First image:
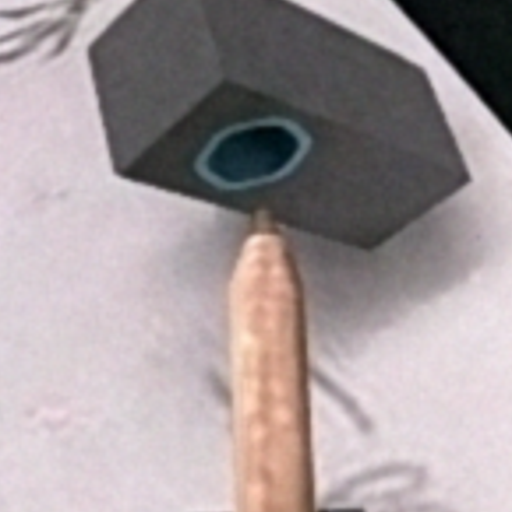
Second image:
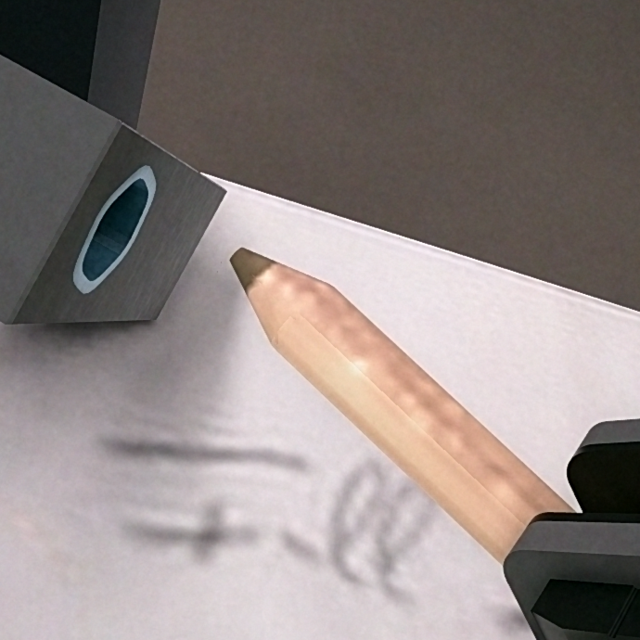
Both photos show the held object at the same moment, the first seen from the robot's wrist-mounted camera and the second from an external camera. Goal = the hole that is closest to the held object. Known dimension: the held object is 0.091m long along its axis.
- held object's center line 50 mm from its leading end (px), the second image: (509,511)
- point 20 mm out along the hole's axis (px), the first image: (281,246)
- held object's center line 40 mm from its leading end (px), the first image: (273,451)
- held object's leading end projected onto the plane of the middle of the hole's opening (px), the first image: (235,121)
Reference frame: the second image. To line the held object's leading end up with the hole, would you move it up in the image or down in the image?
down
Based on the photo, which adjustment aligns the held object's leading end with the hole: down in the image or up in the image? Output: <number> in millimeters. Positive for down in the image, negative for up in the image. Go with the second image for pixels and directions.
5
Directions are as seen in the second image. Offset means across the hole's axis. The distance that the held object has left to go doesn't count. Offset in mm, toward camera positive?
10 mm
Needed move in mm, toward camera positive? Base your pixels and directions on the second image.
-10 mm
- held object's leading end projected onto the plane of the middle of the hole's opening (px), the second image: (115,187)
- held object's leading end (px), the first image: (263,212)
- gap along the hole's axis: 19 mm
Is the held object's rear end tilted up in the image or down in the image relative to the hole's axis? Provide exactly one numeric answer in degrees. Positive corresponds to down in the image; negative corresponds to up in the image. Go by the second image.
14
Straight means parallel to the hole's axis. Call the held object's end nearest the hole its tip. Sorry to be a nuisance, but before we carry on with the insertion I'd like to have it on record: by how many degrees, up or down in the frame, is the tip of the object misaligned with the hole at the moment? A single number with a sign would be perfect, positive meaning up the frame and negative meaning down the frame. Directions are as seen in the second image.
+14°
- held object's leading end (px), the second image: (236,254)
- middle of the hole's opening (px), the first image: (253,154)
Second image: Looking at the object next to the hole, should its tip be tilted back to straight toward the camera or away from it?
Its tip should be tilted back toward the camera.
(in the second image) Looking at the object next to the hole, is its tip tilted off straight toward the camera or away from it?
Its tip is tilted off away from the camera.
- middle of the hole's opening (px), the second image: (116,230)
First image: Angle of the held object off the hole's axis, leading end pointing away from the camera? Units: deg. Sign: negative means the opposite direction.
-6
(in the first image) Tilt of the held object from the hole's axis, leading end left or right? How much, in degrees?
right, 13°
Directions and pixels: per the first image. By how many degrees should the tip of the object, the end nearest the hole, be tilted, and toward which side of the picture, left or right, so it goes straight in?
13° to the left
